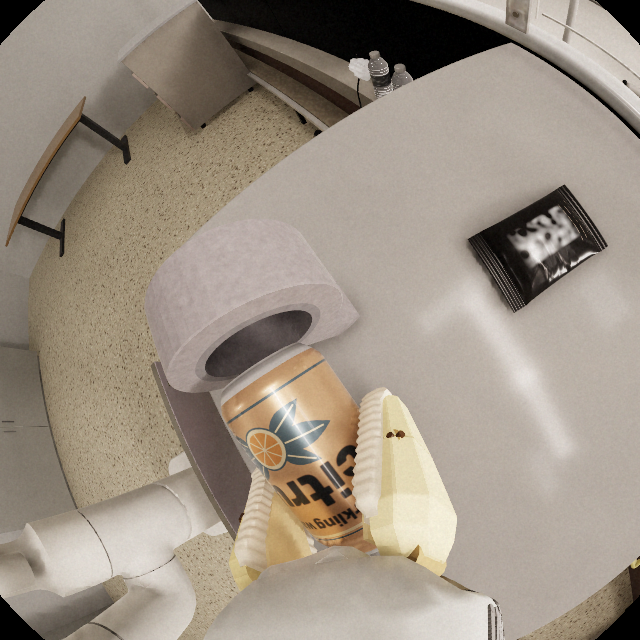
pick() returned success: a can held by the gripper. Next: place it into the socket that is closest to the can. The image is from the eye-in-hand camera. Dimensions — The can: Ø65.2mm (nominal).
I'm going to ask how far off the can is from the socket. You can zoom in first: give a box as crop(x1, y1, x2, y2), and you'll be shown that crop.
crop(100, 260, 400, 560)
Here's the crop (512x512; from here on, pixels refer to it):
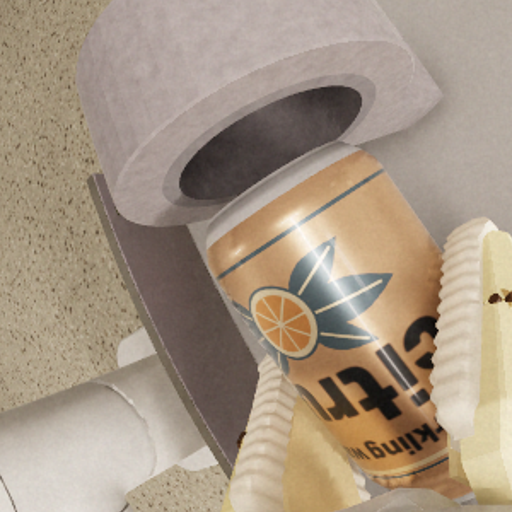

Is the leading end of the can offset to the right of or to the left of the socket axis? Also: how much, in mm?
5.4 mm left

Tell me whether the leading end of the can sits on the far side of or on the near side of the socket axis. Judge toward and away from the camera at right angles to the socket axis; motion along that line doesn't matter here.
Far side

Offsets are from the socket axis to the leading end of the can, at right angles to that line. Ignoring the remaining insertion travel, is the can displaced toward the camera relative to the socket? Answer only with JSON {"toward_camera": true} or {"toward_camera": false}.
{"toward_camera": false}

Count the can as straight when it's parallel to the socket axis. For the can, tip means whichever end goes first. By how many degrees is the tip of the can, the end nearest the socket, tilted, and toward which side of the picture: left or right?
5° to the left

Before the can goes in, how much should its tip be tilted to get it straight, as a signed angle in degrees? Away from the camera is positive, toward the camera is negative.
+9°

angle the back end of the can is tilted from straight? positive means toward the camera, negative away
-9°
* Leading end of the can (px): (273, 184)
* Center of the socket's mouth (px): (273, 148)
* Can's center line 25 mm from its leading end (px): (316, 248)
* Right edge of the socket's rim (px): (362, 102)
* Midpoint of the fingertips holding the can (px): (375, 296)
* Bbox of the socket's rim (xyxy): [179, 85, 361, 199]
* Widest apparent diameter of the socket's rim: 203 px
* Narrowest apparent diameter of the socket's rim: 70 px
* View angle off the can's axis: 83°
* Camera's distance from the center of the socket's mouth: 16.1 cm
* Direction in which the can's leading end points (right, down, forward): [-0.57, -0.81, 0.14]
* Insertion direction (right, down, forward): [-0.51, -0.80, 0.31]
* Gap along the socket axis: 9.3 mm
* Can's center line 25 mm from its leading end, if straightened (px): (310, 251)
